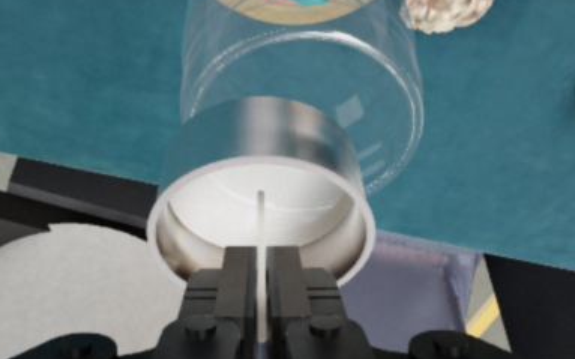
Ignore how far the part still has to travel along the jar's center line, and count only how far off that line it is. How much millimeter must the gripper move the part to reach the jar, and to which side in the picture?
10.7 mm to the right
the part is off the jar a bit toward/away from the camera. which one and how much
away, 2.0 mm
